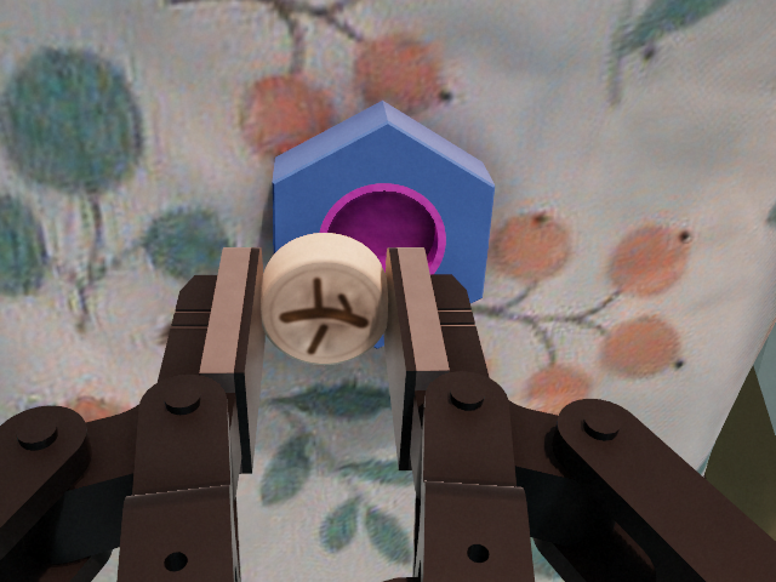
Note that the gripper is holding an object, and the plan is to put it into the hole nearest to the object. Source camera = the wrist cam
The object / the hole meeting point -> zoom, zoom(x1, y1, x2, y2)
zoom(70, 30, 460, 420)
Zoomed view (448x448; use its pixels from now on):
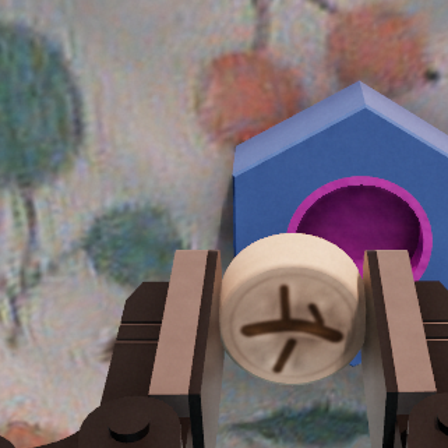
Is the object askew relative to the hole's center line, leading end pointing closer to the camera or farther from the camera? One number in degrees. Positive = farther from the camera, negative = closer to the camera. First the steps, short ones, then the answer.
If it were straight, the object would be seen about 27° from end-on
It's seen about 32° from end-on
Its rear end leans 32 - 27 = 5° farther from the camera, so its leading end points closer to the camera
Answer: -5
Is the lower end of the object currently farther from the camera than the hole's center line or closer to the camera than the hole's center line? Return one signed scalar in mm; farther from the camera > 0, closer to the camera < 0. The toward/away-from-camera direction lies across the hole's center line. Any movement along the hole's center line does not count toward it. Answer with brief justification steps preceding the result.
Leading end at (292, 294), hole at (359, 245)
Gap along the axis ≈ 31.5 mm
Pushed straight in, it lands at (291, 221)
Its miss has a component of 30.4 px closer to the camera
Scale that way ≈ 4.55 px/mm
Offset = 30.4 / 4.55 = 6.7 mm
Answer: -6.7
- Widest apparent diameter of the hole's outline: 129 px
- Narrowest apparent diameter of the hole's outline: 117 px
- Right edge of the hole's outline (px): (423, 239)
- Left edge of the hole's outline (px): (294, 251)
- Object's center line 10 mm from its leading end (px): (292, 327)
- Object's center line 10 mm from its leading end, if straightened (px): (293, 322)
